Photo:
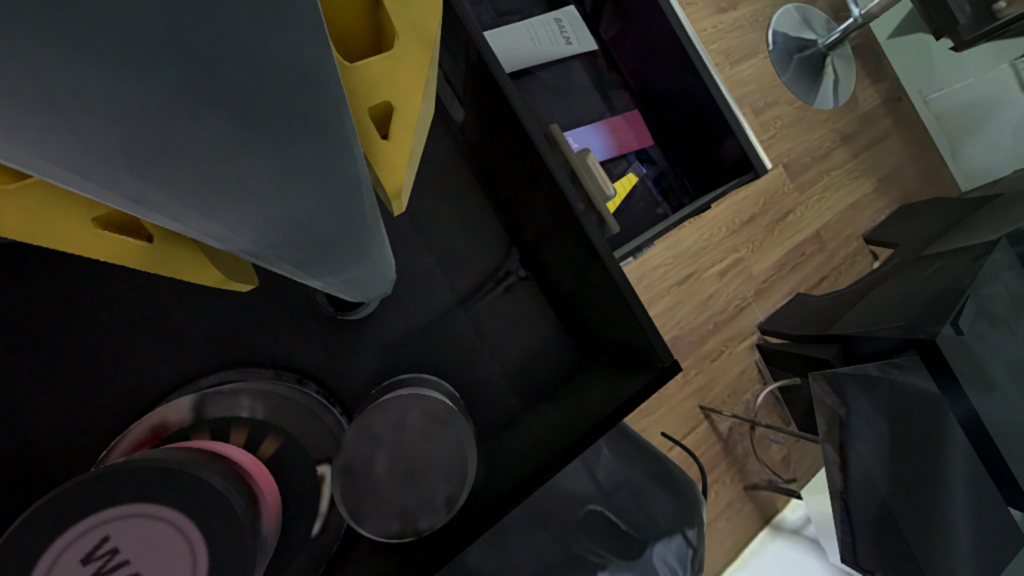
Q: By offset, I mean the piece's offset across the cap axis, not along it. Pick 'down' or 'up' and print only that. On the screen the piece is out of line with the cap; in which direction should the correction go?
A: down

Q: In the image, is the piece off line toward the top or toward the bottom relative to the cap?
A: Toward the top

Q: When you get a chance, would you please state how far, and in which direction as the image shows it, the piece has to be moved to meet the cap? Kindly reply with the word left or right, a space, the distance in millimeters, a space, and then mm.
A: left 10.9 mm

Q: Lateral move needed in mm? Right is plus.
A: -10.9 mm

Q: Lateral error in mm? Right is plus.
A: 10.9 mm
